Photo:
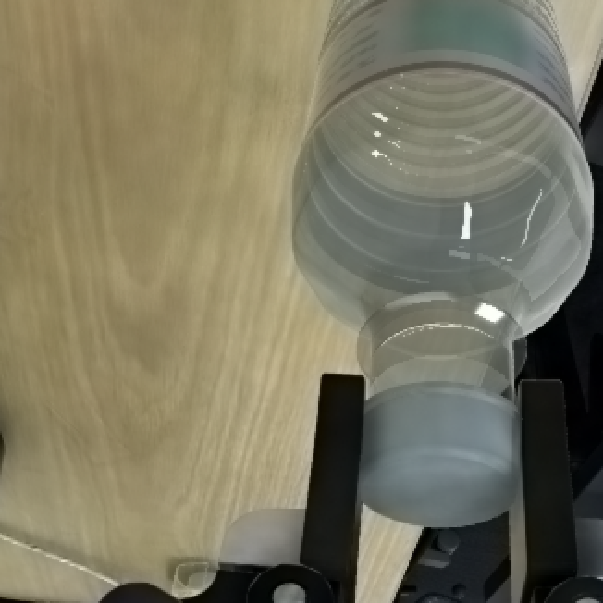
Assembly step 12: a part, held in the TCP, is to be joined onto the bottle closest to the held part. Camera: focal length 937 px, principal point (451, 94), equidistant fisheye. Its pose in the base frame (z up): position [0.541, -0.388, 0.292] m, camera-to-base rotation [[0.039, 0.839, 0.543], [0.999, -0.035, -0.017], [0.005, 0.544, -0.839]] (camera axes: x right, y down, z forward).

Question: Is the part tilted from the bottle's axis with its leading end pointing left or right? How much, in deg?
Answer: 1° right

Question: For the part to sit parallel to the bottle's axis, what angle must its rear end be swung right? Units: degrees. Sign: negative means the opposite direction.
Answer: 1

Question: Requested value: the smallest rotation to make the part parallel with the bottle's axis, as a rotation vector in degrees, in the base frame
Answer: [-1, -4, 0]

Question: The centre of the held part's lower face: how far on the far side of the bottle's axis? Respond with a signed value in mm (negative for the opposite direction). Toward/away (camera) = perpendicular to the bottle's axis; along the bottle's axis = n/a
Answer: -0.3

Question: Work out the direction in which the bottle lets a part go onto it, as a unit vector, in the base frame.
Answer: [0.00, 0.00, -1.00]

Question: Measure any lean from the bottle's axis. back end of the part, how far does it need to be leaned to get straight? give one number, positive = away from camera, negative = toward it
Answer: -4°

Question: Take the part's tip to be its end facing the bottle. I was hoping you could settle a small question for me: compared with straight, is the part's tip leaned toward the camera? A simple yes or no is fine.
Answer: Yes

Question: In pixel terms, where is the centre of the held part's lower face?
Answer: (439, 430)

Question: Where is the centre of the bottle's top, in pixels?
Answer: (441, 370)

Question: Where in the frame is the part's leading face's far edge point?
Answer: (439, 472)

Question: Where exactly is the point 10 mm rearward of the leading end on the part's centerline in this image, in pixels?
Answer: (438, 481)

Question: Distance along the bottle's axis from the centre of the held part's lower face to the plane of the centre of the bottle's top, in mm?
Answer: 13.4 mm

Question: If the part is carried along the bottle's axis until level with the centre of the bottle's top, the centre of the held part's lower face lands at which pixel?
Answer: (439, 369)

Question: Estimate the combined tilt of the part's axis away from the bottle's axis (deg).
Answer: 5
